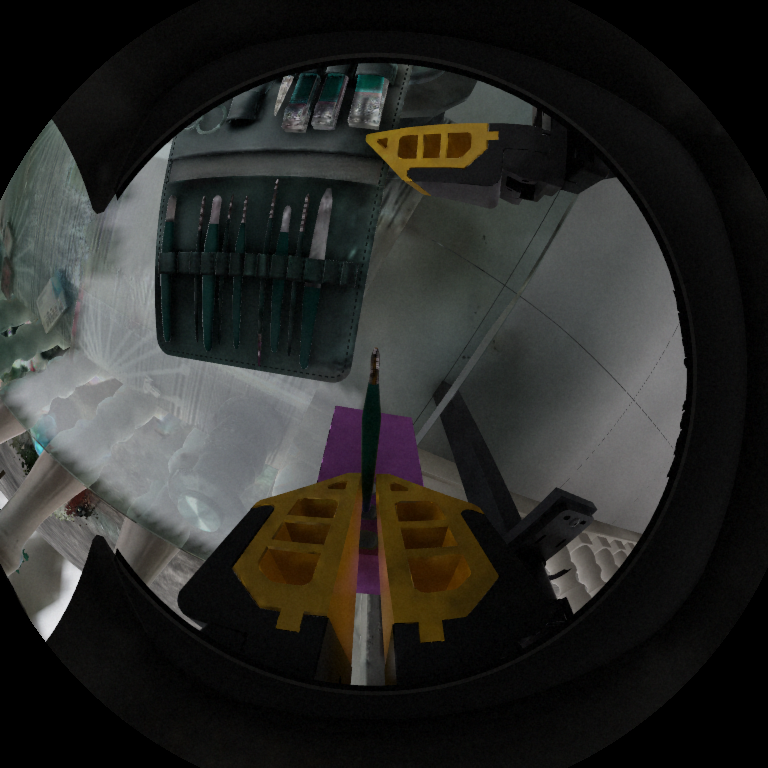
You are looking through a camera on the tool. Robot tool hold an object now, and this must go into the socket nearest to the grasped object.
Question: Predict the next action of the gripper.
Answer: Tilt the object's tail end 4 degrees to the right and 14 degrees away from the viewer, pivoting on its leading end. Move the object 1.9 mm away from the viewer. Then slide it straight in.
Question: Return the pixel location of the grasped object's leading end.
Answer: (365, 511)
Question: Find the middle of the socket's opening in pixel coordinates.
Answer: (365, 511)
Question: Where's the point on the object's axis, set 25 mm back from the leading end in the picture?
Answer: (367, 478)
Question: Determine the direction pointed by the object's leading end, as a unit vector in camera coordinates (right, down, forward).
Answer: [-0.08, 0.78, 0.63]
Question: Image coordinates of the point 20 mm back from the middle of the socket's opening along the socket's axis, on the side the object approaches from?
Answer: (374, 476)
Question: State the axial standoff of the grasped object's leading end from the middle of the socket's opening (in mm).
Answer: 2.2
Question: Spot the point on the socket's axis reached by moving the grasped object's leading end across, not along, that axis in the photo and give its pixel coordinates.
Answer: (366, 507)
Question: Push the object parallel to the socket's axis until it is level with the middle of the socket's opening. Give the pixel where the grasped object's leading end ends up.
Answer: (365, 514)
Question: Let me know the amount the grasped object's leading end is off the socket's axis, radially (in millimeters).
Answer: 1.9
